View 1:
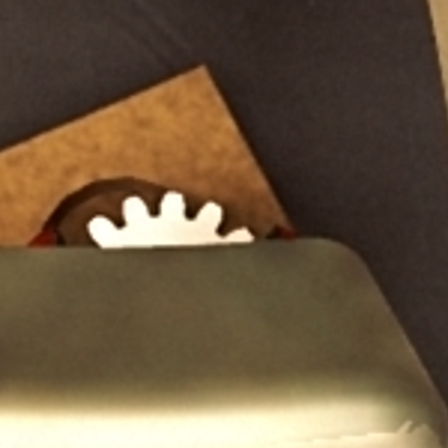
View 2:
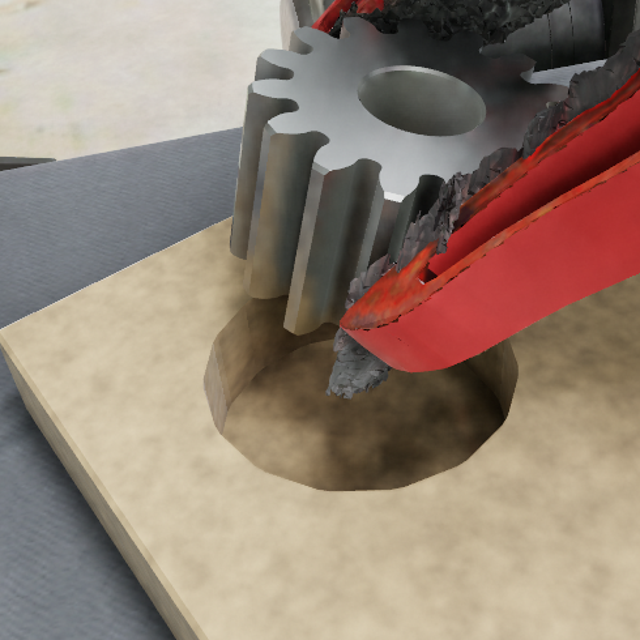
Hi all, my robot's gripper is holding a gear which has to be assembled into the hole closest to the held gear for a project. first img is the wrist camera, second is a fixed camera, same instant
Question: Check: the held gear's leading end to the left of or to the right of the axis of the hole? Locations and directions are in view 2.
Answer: Right

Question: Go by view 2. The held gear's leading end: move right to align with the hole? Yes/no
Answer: No

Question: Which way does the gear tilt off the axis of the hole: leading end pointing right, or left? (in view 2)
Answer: Left

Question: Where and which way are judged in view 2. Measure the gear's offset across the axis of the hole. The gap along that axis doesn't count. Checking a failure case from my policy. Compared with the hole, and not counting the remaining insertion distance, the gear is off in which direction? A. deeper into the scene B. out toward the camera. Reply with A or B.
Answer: A

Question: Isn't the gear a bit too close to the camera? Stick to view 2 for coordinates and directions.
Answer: No

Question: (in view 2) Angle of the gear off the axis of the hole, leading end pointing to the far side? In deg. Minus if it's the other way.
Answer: 0

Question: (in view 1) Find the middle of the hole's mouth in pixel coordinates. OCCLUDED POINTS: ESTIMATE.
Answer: [122, 260]

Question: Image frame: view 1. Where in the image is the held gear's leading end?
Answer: [169, 281]

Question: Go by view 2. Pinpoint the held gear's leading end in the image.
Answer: [380, 257]

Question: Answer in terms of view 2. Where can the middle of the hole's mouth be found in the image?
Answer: [357, 365]

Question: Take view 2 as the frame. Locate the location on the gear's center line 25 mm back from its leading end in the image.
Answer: [421, 100]

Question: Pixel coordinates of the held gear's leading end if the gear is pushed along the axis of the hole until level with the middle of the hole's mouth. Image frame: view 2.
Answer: [381, 304]

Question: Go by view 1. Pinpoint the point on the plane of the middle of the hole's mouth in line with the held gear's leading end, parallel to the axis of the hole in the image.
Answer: [169, 285]
